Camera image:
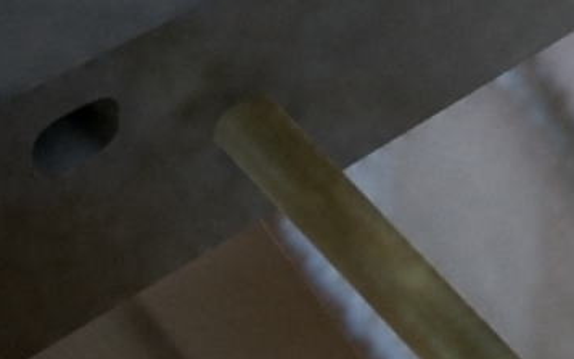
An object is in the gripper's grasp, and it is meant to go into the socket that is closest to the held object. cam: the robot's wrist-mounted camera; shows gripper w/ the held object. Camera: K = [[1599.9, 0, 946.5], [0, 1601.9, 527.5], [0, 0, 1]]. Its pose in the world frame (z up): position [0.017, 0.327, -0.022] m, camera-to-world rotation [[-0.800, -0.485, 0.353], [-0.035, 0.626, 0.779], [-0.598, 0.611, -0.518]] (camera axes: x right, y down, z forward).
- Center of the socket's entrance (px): (76, 137)
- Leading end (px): (240, 116)
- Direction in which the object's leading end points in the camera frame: [-0.67, -0.73, -0.12]
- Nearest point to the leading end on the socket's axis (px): (97, 158)
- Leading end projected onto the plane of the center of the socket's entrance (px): (221, 96)
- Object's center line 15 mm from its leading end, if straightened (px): (408, 288)

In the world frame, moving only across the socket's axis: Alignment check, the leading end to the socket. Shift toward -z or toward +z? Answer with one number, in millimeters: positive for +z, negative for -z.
10

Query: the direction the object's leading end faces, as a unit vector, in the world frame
[0.85, -0.53, 0.02]

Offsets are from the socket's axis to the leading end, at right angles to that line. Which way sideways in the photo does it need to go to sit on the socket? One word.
left

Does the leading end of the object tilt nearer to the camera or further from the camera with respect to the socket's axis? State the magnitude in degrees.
Nearer, 4.6 deg

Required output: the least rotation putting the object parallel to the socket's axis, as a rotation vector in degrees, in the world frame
[0, 1, 5]

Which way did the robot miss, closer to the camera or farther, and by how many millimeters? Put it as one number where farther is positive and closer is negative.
+8 mm

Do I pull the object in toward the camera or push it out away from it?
Pull it in toward the camera, 8 mm.
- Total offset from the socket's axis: 11 mm
